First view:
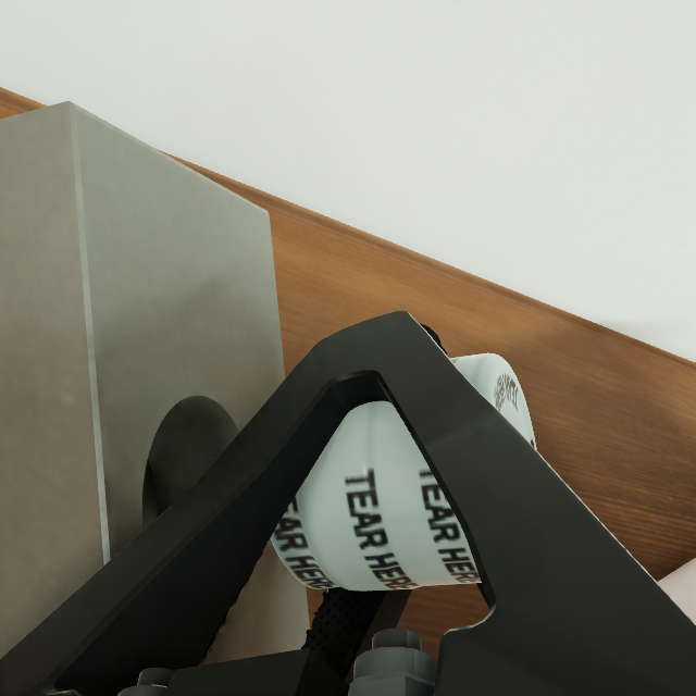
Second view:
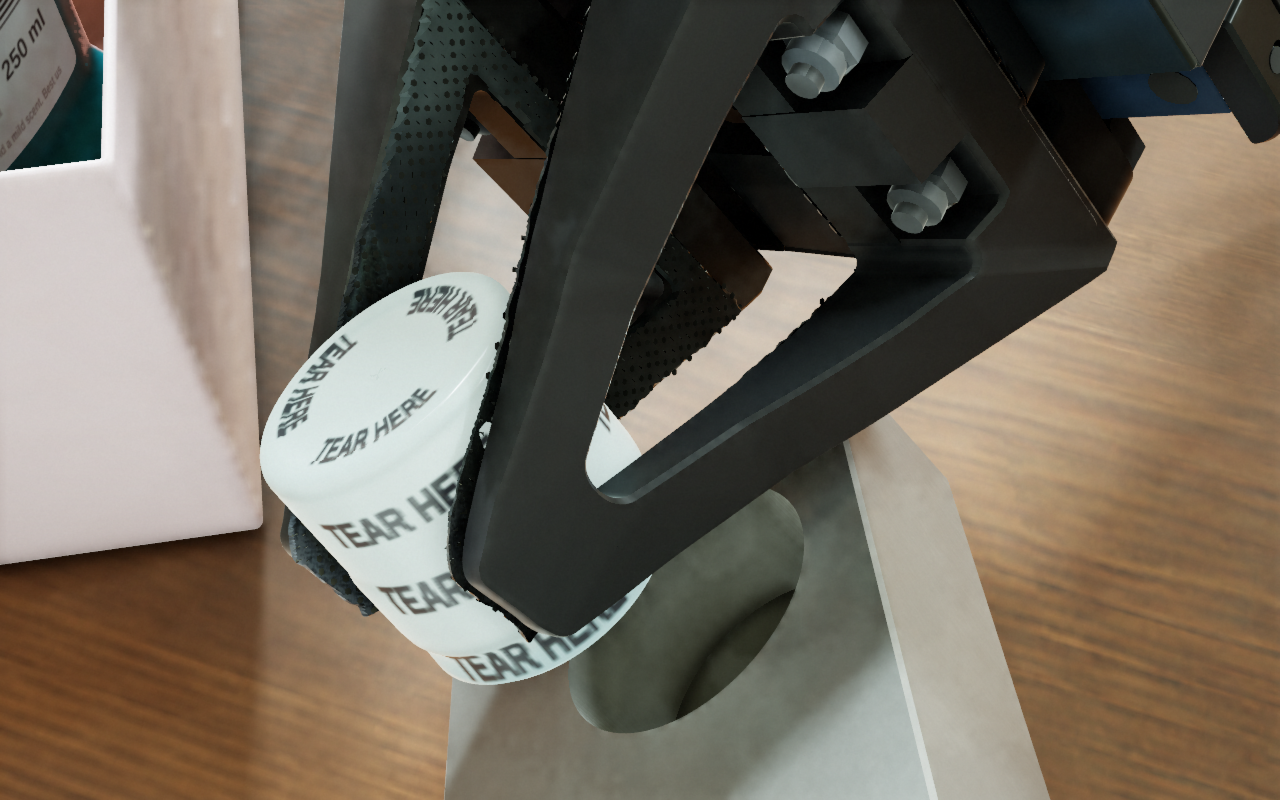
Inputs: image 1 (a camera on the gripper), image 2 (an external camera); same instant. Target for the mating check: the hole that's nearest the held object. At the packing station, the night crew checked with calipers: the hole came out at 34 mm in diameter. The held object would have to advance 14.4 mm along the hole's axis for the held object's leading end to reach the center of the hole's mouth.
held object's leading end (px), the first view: (310, 482)
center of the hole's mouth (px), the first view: (206, 506)
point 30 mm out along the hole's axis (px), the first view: (397, 493)
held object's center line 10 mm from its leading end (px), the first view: (368, 476)
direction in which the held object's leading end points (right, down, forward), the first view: [-0.90, 0.16, 0.41]
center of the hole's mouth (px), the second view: (682, 604)
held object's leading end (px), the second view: (551, 572)
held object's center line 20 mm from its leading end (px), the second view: (447, 454)
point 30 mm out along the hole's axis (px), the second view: (508, 443)
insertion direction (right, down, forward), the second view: [0.62, 0.63, 0.47]
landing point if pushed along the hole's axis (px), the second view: (633, 645)
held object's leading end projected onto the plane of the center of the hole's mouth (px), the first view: (227, 488)
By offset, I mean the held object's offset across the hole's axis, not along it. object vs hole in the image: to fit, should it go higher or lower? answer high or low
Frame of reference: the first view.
low
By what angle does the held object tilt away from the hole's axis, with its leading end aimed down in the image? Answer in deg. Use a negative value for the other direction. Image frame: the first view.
1
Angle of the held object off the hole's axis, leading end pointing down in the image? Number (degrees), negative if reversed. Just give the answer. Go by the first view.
1
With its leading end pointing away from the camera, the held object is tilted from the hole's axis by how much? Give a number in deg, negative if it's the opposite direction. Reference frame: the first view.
8
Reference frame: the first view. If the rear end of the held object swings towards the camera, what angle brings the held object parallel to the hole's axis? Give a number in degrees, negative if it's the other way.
-8
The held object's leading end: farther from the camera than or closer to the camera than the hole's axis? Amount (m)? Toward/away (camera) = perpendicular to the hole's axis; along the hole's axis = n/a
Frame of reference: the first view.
0.0070 m farther
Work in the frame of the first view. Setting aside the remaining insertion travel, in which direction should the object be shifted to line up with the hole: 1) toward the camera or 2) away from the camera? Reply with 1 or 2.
1
